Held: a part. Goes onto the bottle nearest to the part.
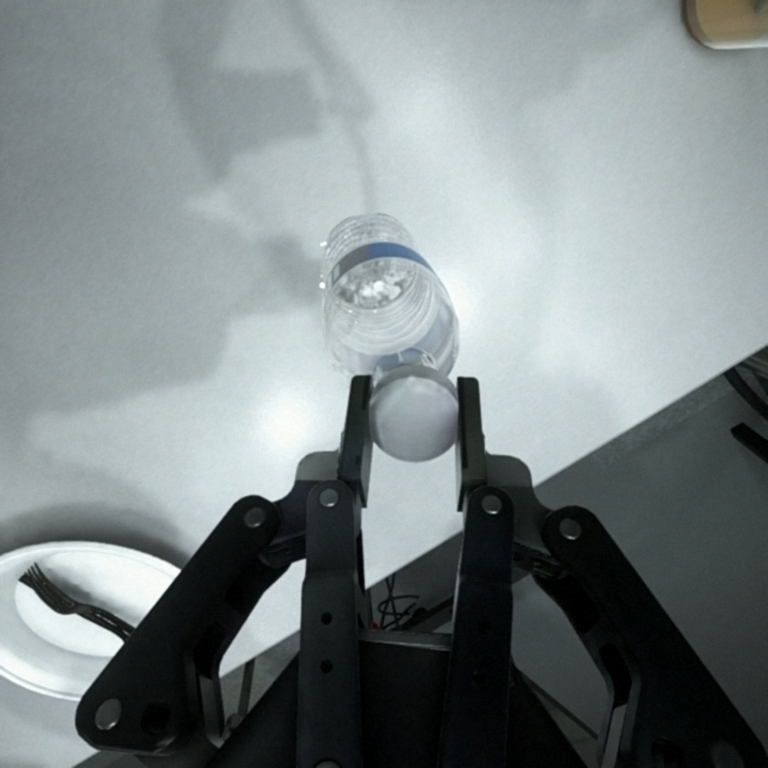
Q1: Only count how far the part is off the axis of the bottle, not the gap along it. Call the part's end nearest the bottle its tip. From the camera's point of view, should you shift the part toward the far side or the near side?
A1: The far side
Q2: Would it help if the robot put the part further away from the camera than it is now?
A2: Yes
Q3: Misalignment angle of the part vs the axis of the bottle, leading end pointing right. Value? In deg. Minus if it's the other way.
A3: 9
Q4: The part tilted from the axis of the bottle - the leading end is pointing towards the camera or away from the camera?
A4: away
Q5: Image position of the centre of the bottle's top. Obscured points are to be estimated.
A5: [408, 389]
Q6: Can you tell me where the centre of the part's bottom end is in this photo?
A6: [415, 405]
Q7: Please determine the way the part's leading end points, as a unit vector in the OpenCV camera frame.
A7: [0.09, -0.37, 0.92]
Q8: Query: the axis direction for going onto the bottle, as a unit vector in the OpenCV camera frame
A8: [-0.10, -0.47, 0.88]
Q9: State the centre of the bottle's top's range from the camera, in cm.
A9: 17.5 cm
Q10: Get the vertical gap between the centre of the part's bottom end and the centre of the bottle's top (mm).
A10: 15.9 mm
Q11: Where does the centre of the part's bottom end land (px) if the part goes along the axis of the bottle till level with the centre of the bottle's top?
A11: [407, 383]
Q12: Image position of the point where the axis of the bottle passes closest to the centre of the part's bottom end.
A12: [415, 412]
